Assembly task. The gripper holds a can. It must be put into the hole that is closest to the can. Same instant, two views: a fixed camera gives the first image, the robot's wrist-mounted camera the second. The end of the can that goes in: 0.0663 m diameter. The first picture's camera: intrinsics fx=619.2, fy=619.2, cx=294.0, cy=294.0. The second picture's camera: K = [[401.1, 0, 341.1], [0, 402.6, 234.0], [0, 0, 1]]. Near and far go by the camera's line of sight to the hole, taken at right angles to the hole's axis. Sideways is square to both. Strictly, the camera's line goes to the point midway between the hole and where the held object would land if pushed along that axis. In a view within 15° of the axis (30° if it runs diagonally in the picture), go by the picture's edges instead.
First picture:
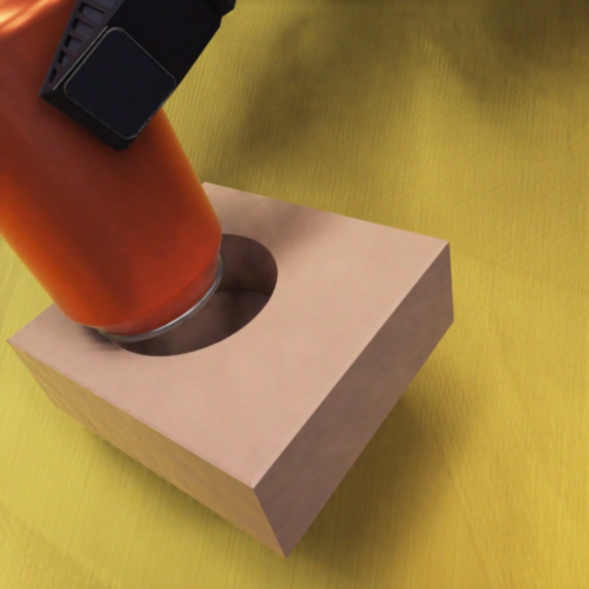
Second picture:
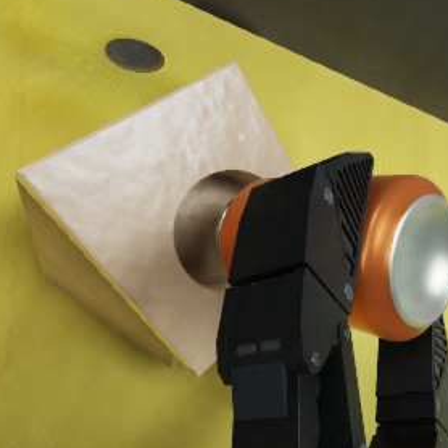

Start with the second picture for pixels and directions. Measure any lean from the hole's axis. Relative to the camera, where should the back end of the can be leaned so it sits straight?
Toward the camera
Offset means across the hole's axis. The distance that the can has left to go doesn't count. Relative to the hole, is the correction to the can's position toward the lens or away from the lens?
Toward the lens
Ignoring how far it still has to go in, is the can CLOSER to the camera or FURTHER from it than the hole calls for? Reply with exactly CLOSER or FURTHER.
FURTHER
